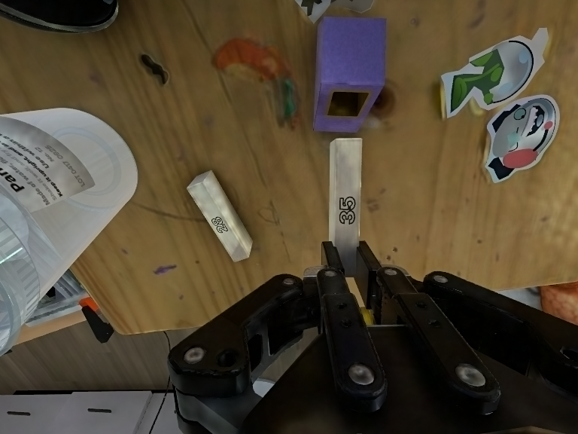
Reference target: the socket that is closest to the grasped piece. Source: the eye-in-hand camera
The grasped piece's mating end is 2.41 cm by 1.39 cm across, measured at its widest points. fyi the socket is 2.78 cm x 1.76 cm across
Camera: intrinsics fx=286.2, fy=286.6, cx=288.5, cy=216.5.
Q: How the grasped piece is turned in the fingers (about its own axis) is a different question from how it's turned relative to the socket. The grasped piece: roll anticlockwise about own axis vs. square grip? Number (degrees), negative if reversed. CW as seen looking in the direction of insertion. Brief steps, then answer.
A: Across its leading end, its midline runs from (332,140) to (357,140)
Square in the fingers, that would run from (332,140) to (357,140)
So it's rolled about 0°
Answer: 0

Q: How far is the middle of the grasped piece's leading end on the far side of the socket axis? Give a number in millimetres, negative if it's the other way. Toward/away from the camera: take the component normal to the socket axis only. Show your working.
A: Leading end at (345,140), socket at (346,105)
Gap along the axis ≈ 18.1 mm
Pushed straight in, it lands at (346,108)
Its miss has a component of 3.3 px further from the camera
Scale that way ≈ 0.83 px/mm
Offset = 3.3 / 0.83 = 4.0 mm
Answer: 4.0

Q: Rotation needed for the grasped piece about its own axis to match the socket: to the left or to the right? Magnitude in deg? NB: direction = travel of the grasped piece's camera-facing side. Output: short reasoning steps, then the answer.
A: Across its leading end, its midline runs from (332,140) to (357,140)
Matched to the socket, that would run from (332,140) to (357,140)
So it's rolled about 0°
Answer: 0°

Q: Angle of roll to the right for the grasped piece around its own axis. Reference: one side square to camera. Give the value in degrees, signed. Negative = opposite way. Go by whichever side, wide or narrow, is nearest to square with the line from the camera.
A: 9

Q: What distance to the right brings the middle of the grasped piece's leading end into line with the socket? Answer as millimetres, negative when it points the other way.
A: 0.1

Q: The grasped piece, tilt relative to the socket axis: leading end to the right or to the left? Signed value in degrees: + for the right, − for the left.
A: -1

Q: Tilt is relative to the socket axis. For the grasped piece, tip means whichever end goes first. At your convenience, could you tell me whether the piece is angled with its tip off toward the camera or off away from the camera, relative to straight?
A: Toward
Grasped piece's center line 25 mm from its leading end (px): (344,185)
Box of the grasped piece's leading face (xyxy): [329, 137, 362, 142]
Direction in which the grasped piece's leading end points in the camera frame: [-0.01, -0.99, -0.17]
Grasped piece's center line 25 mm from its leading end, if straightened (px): (343,185)
